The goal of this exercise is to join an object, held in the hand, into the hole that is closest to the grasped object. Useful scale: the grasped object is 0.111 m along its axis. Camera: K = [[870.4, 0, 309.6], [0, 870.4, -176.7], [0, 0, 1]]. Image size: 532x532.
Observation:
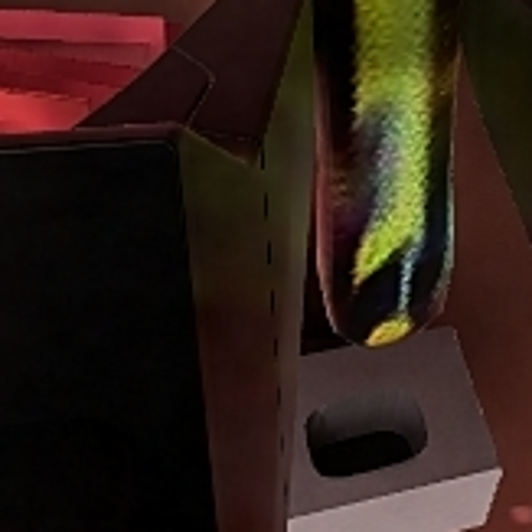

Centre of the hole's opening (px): (366, 431)
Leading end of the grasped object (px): (384, 329)
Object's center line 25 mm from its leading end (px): (385, 214)
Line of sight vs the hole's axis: 23.5 degrees
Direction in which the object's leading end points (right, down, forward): [0.03, 0.90, 0.43]
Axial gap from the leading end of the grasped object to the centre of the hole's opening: 33.6 mm
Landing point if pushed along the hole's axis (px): (368, 433)

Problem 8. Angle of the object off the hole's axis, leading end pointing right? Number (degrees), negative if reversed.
5.2

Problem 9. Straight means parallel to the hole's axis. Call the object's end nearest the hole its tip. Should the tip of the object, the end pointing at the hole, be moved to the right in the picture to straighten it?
No

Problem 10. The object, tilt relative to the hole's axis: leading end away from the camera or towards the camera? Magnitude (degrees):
5.4 degrees towards

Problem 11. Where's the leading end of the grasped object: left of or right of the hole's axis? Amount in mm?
0.5 mm right
